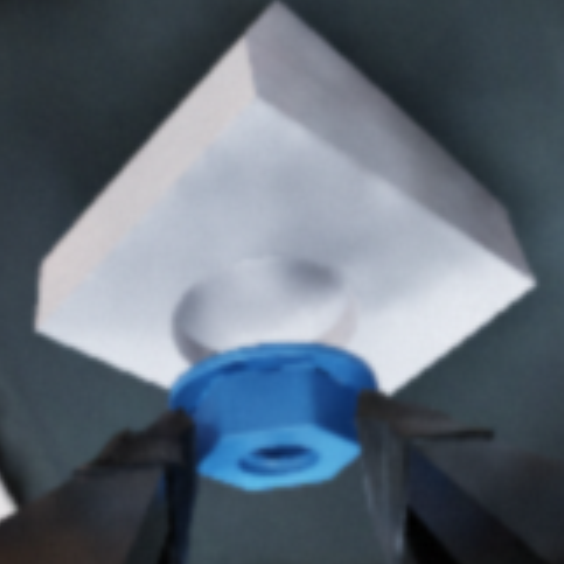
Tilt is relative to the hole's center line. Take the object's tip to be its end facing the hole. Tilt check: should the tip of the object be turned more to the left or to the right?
left
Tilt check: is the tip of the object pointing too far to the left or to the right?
right
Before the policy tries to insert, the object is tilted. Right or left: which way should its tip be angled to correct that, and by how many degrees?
Left, 2 degrees
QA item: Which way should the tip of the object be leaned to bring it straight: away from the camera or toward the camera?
The tip should be leaned 12° away from the camera.
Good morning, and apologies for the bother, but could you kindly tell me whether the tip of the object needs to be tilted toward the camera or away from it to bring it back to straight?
Away
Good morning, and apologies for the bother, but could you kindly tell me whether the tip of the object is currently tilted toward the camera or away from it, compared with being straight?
Toward
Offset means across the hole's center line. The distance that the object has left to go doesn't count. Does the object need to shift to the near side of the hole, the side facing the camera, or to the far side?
far
